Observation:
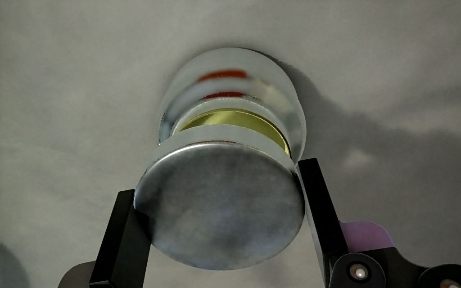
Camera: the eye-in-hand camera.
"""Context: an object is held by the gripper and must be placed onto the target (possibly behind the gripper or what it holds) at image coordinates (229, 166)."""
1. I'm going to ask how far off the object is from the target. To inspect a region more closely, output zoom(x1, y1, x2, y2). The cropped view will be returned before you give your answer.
zoom(100, 48, 340, 288)
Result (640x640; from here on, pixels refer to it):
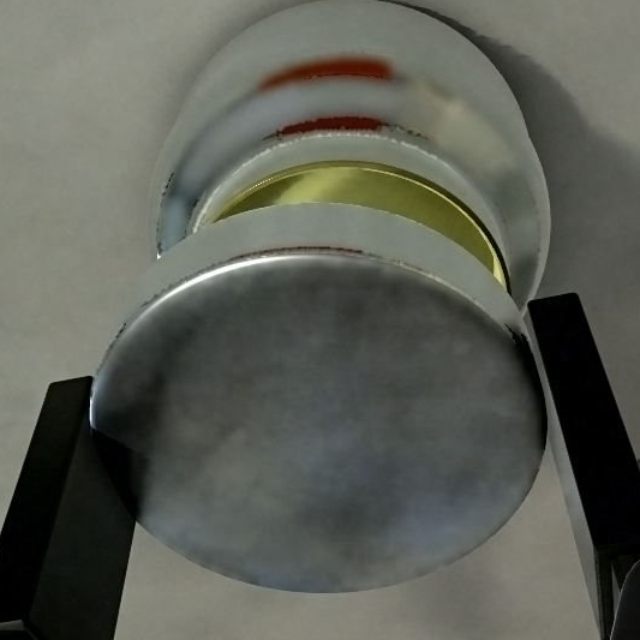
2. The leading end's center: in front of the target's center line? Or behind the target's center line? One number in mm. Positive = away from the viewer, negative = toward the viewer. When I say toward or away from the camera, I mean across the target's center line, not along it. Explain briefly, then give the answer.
Leading end at (321, 388), target at (345, 315)
Gap along the axis ≈ 20.9 mm
Pushed straight on, it lands at (326, 311)
Its miss has a component of 2.6 px toward the viewer
Scale that way ≈ 4.81 px/mm
Offset = 2.6 / 4.81 = 0.5 mm
Answer: -0.5
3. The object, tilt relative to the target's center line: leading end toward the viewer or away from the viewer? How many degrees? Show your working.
If it were straight, the object would be seen about 39° from end-on
It's seen about 40° from end-on
Its rear end leans 40 - 39 = 1° away from the viewer, so its leading end points toward the viewer
Answer: 1° toward
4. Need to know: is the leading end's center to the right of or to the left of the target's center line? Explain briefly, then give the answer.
Leading end at (321, 388), target at (345, 315)
Gap along the axis ≈ 20.9 mm
Pushed straight on, it lands at (326, 311)
Its miss has a component of 18.5 px to the left
Scale that way ≈ 5.78 px/mm
Offset = 18.5 / 5.78 = 3.2 mm
Answer: left
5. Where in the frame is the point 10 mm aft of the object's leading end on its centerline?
(318, 434)
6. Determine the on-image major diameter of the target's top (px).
334
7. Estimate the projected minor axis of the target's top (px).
279
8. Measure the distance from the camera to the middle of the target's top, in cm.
14.6 cm
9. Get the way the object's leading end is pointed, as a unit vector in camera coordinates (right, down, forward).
[0.01, -0.51, 0.86]
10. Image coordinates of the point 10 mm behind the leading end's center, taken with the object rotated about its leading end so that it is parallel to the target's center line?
(318, 433)
